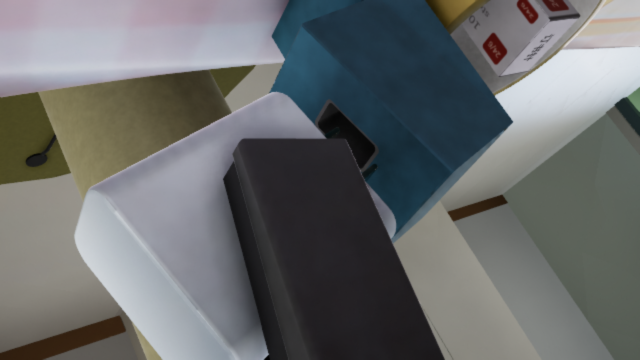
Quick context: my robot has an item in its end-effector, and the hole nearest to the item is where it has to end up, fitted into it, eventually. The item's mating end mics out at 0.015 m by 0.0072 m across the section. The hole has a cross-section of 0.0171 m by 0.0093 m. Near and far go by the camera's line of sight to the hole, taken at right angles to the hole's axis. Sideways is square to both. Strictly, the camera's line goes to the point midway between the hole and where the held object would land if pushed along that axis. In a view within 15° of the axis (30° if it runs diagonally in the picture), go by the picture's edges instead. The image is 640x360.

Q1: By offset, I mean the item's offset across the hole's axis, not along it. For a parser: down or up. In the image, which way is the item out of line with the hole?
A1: down

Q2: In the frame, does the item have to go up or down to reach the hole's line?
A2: It has to go up in the frame.

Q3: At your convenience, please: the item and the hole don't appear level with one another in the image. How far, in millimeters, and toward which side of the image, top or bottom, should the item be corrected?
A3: Toward the top, 4.7 mm

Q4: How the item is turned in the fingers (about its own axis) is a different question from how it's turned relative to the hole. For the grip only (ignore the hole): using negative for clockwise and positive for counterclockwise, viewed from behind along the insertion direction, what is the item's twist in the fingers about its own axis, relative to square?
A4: 3°

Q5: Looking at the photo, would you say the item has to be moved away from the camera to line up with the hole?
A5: Yes

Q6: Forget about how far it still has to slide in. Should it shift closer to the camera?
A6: No
